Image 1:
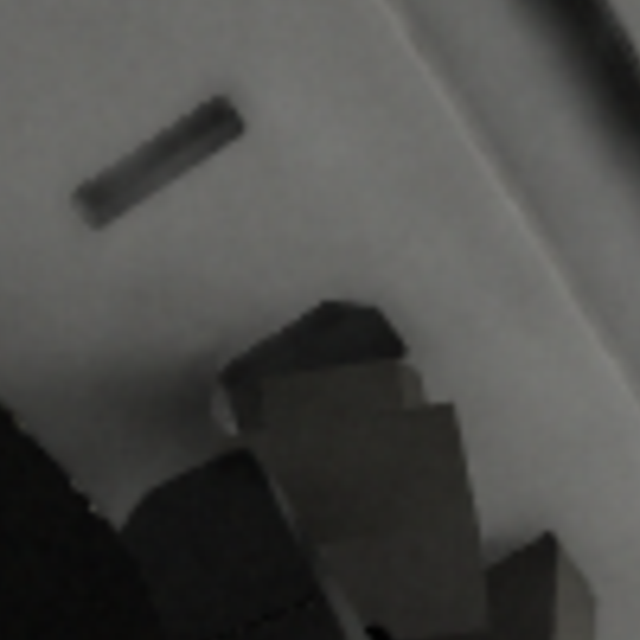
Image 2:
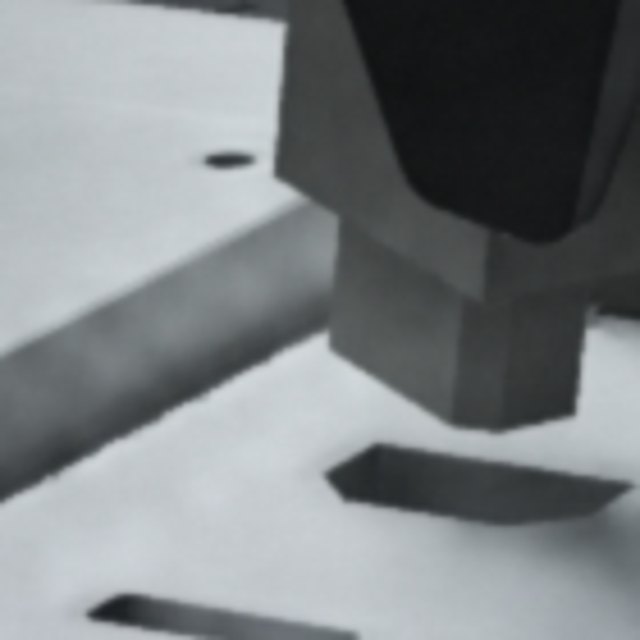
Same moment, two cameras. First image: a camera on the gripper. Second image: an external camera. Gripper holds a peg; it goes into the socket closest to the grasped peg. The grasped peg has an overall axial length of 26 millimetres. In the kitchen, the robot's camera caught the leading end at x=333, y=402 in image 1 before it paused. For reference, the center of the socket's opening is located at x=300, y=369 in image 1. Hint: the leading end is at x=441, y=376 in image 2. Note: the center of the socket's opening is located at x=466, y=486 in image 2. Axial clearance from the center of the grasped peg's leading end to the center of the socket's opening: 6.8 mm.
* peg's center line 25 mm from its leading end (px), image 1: x=357, y=587
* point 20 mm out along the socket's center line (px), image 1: x=348, y=492
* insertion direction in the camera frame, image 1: [-0.18, -0.58, 0.79]
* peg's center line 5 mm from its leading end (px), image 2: x=449, y=300
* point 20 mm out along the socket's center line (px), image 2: x=453, y=172
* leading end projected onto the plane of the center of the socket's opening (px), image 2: x=446, y=480
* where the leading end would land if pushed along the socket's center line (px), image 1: x=317, y=363

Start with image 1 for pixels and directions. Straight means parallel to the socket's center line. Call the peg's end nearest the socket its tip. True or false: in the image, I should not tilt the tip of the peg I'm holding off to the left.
False

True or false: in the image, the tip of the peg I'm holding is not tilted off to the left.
True

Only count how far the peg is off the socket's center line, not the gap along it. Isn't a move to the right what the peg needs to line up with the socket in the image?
No

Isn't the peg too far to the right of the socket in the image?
Yes
